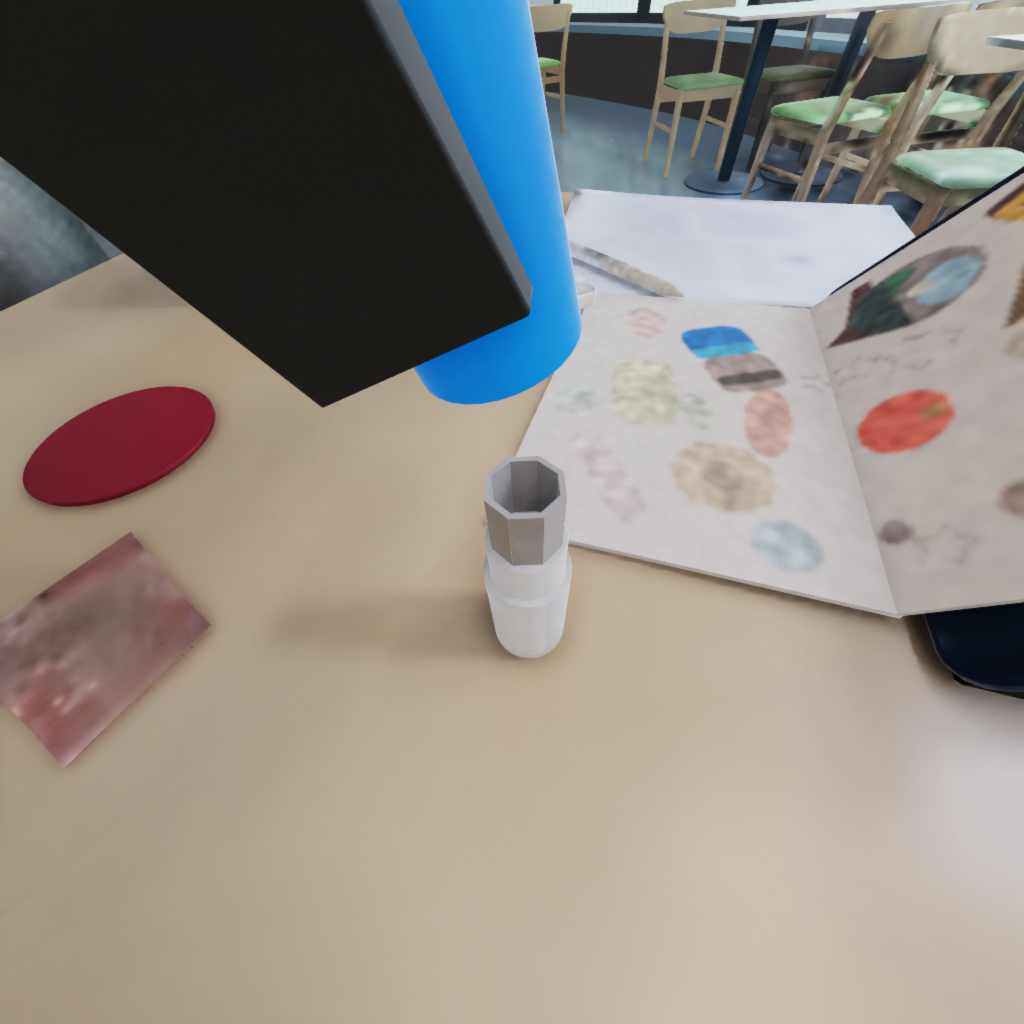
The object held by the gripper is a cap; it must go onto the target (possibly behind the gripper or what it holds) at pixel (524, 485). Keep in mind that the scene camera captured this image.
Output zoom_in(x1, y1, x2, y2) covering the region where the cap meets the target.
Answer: zoom_in(210, 180, 670, 640)
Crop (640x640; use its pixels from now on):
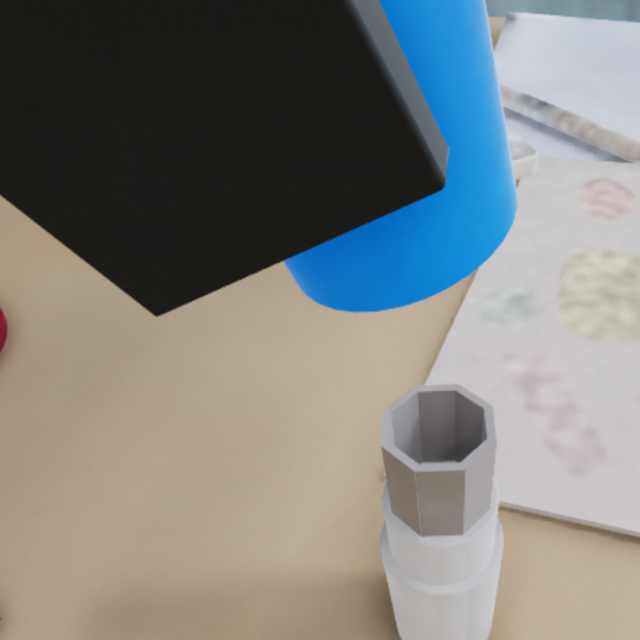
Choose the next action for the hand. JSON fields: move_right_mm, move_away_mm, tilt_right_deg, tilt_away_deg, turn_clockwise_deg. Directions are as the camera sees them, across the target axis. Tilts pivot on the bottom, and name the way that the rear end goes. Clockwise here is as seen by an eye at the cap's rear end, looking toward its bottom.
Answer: {"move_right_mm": 3.3, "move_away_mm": 3.3, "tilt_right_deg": 14, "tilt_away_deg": 3, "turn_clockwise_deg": 0}
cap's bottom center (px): (400, 229)
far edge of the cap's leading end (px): (397, 168)
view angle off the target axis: 40.7°
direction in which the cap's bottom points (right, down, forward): [0.29, 0.53, 0.80]
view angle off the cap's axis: 58.4°
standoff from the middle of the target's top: 34.9 mm
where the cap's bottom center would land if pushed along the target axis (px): (417, 443)
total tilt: 14.7°
